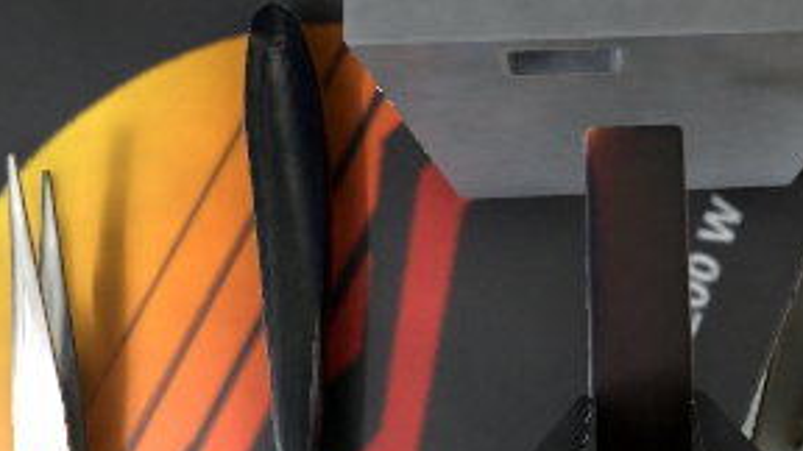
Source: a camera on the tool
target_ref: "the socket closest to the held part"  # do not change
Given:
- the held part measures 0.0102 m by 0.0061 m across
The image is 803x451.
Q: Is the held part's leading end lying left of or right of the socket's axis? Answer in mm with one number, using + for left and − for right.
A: -7.1
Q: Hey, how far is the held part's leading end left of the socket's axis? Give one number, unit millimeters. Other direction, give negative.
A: -7.1
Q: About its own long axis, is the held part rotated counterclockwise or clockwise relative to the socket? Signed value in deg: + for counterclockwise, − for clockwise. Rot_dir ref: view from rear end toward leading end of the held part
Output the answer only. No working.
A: 2
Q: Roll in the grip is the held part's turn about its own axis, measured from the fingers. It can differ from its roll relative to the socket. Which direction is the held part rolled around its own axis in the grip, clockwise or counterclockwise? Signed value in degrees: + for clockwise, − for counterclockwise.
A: 0
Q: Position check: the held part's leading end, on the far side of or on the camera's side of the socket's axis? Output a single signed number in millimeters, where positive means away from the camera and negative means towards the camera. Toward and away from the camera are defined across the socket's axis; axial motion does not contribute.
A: -0.7
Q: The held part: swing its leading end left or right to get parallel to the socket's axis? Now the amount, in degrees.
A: left, 1°
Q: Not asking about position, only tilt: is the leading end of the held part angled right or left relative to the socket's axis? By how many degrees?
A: right, 1°
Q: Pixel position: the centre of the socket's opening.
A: [564, 62]
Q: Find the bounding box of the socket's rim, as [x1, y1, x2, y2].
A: [504, 47, 620, 75]
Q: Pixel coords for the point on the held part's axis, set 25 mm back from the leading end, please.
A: [641, 373]
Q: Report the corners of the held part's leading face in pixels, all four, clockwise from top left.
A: [584, 124], [683, 121], [681, 136], [587, 139]
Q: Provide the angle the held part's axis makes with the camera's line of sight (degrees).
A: 75°
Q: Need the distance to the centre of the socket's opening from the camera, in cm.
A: 10.9 cm
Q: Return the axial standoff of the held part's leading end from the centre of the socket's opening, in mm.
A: 8.1 mm
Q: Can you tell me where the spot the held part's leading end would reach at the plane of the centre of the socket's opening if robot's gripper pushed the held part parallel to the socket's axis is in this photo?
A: [630, 58]
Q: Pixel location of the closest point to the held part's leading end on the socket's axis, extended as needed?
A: [567, 135]
